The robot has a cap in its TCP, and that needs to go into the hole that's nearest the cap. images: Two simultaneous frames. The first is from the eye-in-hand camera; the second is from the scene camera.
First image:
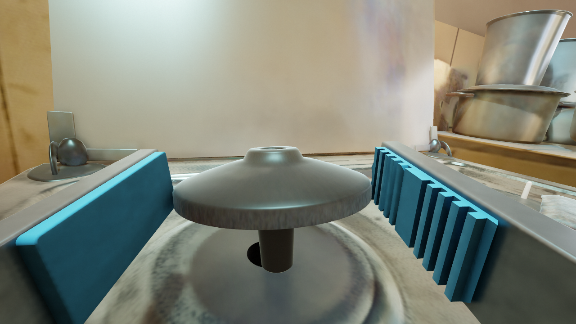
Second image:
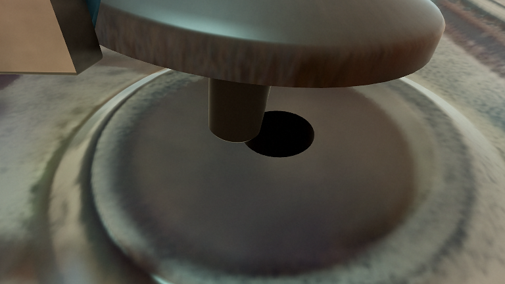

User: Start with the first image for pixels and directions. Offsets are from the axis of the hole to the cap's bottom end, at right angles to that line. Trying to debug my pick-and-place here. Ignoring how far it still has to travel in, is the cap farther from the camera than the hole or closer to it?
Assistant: Closer

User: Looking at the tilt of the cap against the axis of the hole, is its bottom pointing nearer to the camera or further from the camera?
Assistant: Nearer

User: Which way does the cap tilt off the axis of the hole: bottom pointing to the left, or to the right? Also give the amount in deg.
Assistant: Right, 7 deg

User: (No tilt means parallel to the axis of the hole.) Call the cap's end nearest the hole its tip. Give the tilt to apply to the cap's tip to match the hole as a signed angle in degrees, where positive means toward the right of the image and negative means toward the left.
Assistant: -7°

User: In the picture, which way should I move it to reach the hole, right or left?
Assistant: left

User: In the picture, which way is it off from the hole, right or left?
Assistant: right
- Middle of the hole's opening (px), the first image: (267, 253)
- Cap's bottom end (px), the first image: (277, 264)
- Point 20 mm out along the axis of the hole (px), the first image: (270, 218)
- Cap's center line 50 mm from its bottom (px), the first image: (273, 156)
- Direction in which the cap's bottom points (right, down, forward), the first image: [0.03, 0.99, 0.15]
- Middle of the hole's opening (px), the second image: (277, 132)
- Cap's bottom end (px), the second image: (234, 128)
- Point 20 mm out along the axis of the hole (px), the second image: (280, 71)
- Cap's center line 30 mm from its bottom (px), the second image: (247, 23)
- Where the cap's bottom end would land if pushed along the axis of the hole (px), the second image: (234, 137)
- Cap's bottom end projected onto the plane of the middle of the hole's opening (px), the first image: (277, 270)

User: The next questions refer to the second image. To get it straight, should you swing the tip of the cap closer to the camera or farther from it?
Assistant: farther

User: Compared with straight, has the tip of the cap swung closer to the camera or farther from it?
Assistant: closer
